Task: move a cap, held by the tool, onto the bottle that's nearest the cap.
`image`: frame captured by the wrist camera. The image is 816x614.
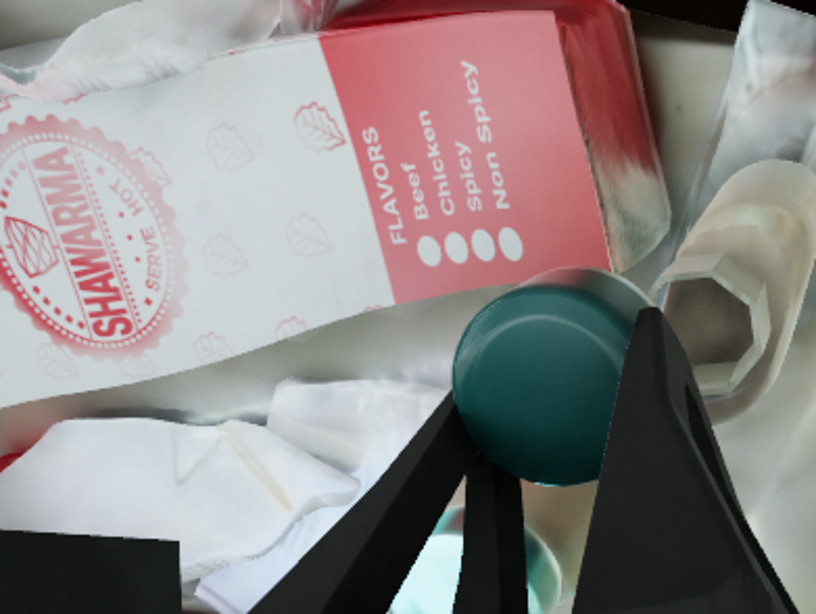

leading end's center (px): (582, 358)
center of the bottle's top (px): (695, 335)
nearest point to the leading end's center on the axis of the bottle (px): (666, 381)
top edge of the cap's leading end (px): (581, 265)

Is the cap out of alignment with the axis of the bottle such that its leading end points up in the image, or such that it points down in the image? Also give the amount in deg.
3 degrees down
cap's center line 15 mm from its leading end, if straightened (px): (557, 385)
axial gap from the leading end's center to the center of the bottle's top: 30 mm
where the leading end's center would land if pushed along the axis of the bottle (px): (622, 316)
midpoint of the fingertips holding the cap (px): (572, 361)
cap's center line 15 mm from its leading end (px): (559, 380)

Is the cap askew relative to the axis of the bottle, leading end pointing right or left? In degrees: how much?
2 degrees left

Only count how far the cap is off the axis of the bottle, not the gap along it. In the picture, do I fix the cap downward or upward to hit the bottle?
Fix it downward in the picture.

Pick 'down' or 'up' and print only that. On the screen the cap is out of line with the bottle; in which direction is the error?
up
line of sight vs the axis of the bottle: 20 degrees
